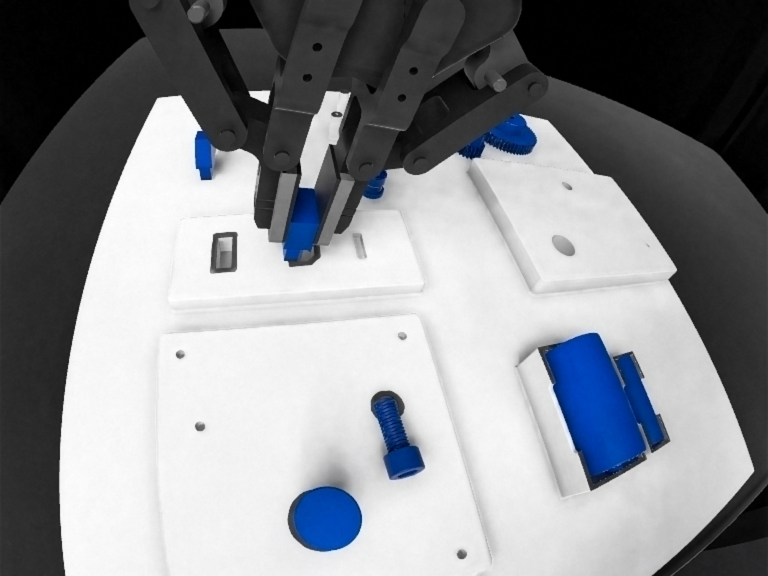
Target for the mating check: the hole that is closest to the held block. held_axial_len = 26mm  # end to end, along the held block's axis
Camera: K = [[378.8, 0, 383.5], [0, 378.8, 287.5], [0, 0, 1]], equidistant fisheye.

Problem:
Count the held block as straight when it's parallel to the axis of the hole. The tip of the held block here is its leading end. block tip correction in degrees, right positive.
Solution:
9.0

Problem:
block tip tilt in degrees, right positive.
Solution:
-9.0

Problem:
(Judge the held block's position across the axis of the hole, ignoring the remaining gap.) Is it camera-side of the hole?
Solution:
Yes.

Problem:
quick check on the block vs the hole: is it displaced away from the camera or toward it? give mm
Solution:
toward the camera, 5 mm

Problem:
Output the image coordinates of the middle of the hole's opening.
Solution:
[302, 246]

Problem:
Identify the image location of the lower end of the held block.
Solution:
[291, 246]

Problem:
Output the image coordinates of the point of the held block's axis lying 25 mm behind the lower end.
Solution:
[302, 206]

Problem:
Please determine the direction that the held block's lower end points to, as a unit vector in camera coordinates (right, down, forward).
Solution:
[-0.35, 0.56, 0.75]

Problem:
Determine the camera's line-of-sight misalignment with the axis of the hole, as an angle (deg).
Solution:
41.5 degrees

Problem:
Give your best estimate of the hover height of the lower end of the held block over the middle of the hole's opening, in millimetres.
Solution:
5 mm

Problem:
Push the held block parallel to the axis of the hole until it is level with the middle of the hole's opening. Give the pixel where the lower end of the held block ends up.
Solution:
[291, 254]

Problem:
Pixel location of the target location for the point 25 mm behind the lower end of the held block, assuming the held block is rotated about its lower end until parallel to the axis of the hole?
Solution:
[292, 205]

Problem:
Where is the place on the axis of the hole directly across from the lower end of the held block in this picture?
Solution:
[303, 238]

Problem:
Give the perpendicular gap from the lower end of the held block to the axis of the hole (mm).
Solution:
7 mm
